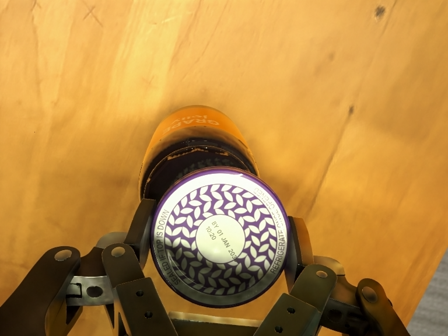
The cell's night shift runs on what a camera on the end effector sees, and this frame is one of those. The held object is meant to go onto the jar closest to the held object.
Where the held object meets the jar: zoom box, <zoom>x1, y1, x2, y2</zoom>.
<zoom>90, 76, 350, 336</zoom>
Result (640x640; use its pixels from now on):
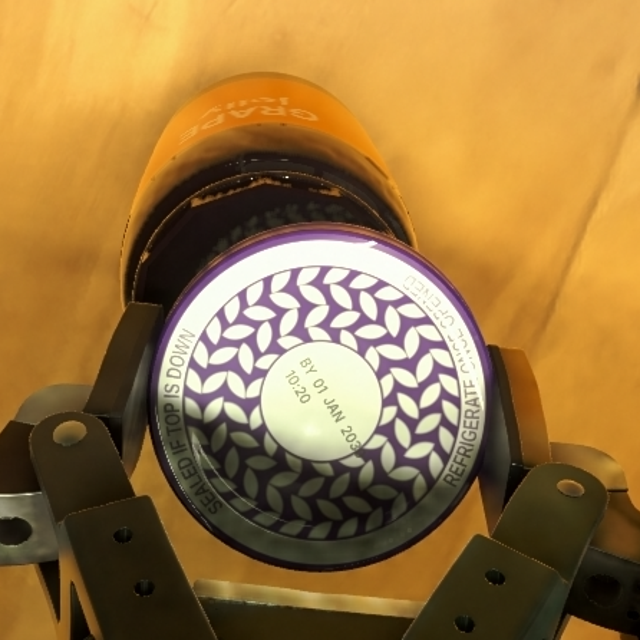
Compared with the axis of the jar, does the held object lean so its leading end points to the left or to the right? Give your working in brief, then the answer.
Leading end at (321, 391)
10 mm back along its center line: (321, 403)
If it were straight, that would be at (325, 414)
The difference has a component of 2.6 px to the left
At about 5.34 px/mm, that's 2.6 / 5.34 = 0.5 mm
Its rear end leans asin(0.5 / 10) = 3° that way, so its leading end points to the right
=> Right
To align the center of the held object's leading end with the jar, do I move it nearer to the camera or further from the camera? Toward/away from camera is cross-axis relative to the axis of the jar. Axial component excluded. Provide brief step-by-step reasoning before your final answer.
Leading end at (321, 391), jar at (275, 322)
Gap along the axis ≈ 15.9 mm
Pushed straight on, it lands at (315, 357)
Its miss has a component of 40.3 px further from the camera
Scale that way ≈ 4.37 px/mm
Offset = 40.3 / 4.37 = 9.2 mm
=> Nearer
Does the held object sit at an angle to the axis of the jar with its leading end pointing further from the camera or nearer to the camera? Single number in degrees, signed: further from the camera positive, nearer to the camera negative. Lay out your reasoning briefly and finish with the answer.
Leading end at (321, 391)
10 mm back along its center line: (321, 403)
If it were straight, that would be at (325, 414)
The difference has a component of 10.8 px nearer to the camera
At about 4.81 px/mm, that's 10.8 / 4.81 = 2.2 mm
Its rear end leans asin(2.2 / 10) = 13° that way, so its leading end points further from the camera
=> 13
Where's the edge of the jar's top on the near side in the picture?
(256, 184)
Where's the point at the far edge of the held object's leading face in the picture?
(340, 555)
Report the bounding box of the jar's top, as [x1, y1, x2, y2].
[131, 185, 415, 448]
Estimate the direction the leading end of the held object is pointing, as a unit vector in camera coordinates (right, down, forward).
[-0.01, -0.07, 1.00]
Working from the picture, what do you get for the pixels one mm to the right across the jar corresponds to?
4.8
